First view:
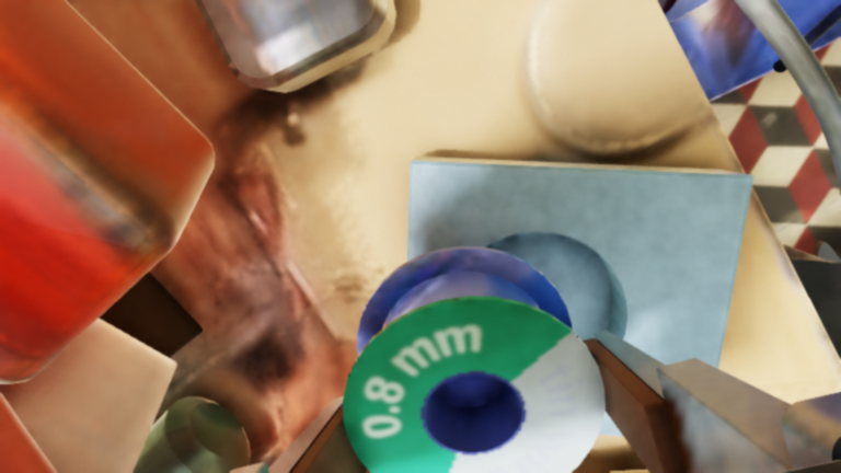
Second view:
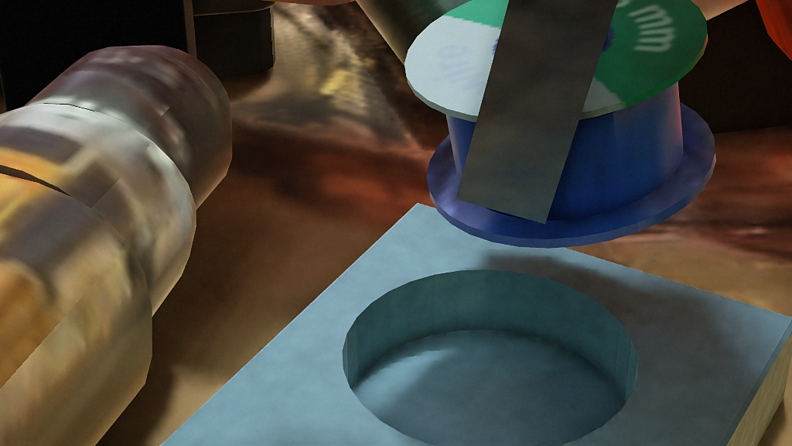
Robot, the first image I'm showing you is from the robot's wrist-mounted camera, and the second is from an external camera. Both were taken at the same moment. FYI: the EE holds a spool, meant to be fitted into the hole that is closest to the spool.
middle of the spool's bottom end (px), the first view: (463, 343)
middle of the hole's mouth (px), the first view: (534, 319)
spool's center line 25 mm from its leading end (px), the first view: (472, 407)
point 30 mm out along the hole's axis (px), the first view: (549, 360)
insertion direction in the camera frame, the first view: [0.09, -0.22, 0.97]
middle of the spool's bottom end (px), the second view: (569, 164)
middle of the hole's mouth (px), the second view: (489, 354)
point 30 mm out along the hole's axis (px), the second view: (494, 228)
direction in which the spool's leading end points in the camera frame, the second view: [0.18, 0.82, 0.54]
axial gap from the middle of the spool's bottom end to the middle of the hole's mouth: 33 mm
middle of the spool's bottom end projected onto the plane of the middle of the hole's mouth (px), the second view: (559, 300)
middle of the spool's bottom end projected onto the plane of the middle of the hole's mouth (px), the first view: (464, 301)
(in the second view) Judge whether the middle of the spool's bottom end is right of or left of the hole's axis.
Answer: right
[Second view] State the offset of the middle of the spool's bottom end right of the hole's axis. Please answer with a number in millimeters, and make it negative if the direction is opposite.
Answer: 14
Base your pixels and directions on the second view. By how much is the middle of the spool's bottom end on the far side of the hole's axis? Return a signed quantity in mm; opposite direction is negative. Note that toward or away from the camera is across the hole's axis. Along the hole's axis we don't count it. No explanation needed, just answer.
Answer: 19
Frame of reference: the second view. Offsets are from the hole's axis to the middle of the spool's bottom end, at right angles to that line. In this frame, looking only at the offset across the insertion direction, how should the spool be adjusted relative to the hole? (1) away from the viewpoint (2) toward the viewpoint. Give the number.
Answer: 2
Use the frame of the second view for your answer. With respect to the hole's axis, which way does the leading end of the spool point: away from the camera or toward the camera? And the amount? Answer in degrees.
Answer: away, 1°
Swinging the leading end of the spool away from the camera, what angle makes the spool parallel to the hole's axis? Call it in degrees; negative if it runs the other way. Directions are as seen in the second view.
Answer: -1
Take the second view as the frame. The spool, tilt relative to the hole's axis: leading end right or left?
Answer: right
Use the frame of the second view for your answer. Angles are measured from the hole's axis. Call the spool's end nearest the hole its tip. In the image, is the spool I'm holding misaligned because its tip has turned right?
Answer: Yes
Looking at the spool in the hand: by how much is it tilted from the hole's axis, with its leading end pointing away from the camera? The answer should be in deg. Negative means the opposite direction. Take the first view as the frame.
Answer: -10
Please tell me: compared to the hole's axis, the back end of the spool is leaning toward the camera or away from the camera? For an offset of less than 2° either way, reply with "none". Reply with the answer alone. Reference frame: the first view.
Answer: away
